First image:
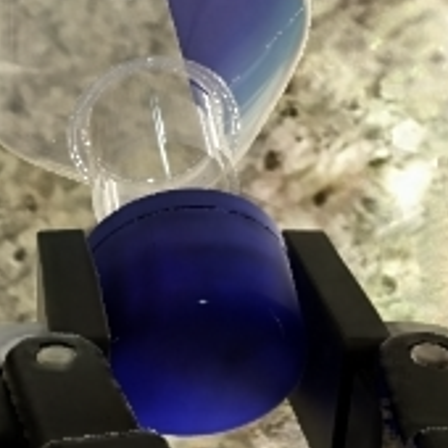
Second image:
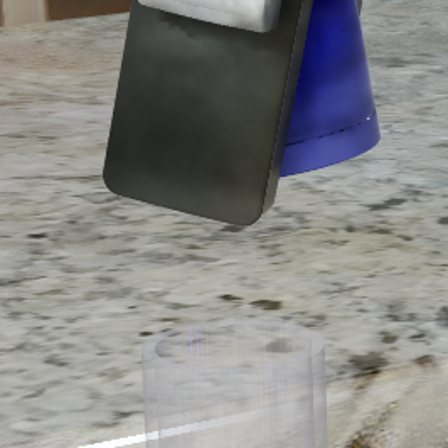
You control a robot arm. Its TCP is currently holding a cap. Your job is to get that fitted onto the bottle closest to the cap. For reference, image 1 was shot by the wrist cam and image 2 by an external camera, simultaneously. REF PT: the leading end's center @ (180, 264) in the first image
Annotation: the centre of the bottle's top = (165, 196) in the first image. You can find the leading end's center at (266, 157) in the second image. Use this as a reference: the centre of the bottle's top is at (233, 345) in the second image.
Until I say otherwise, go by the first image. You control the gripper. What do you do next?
Tilt the cap's back end 8° toward the camera, pivoting on its leading end. Shift the cap 5.5 mm away from the camera. Then slide it straight on.
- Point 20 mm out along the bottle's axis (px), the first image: (179, 267)
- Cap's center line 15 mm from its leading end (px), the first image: (193, 340)
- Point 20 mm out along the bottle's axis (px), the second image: (227, 203)
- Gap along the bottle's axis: 26.2 mm
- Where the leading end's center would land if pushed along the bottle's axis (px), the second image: (273, 344)
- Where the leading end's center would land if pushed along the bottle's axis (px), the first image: (161, 170)

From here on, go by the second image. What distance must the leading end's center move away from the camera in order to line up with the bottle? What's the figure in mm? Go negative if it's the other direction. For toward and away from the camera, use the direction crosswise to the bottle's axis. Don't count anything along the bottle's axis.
0.3

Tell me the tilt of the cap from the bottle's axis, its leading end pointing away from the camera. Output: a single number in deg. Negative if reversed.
-1

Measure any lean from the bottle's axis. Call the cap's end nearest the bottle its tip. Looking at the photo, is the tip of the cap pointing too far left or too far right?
It's pointing too far right.
